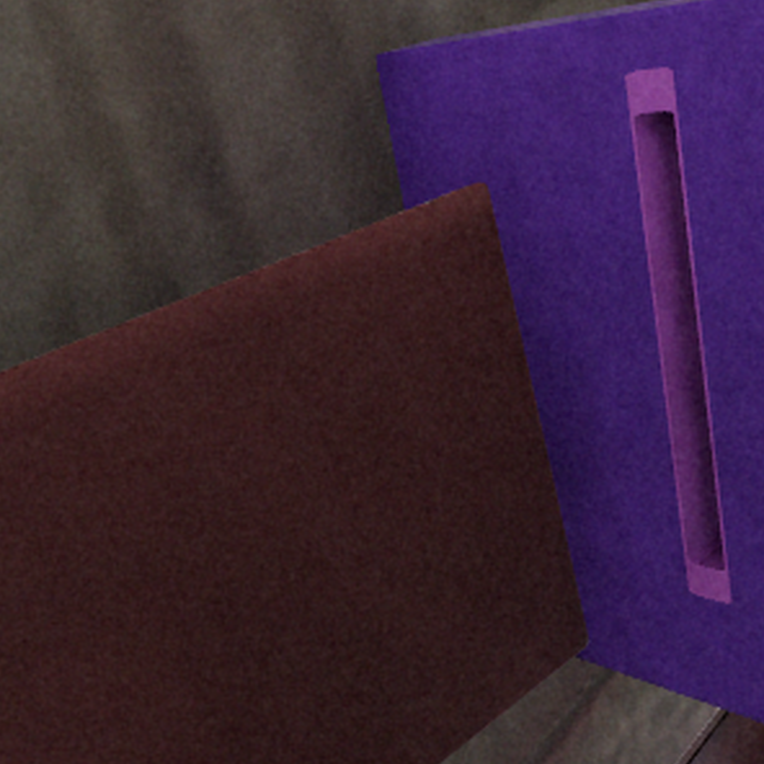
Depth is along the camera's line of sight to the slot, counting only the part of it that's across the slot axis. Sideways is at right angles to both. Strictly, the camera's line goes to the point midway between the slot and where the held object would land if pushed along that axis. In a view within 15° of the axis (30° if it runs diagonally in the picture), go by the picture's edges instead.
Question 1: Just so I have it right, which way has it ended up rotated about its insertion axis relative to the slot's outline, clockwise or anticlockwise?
Anticlockwise
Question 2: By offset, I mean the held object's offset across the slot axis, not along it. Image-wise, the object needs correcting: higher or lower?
Lower
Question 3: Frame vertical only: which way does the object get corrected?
Toward the bottom
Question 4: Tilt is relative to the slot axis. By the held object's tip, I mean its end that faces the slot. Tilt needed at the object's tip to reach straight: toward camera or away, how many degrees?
Away, 2.4°
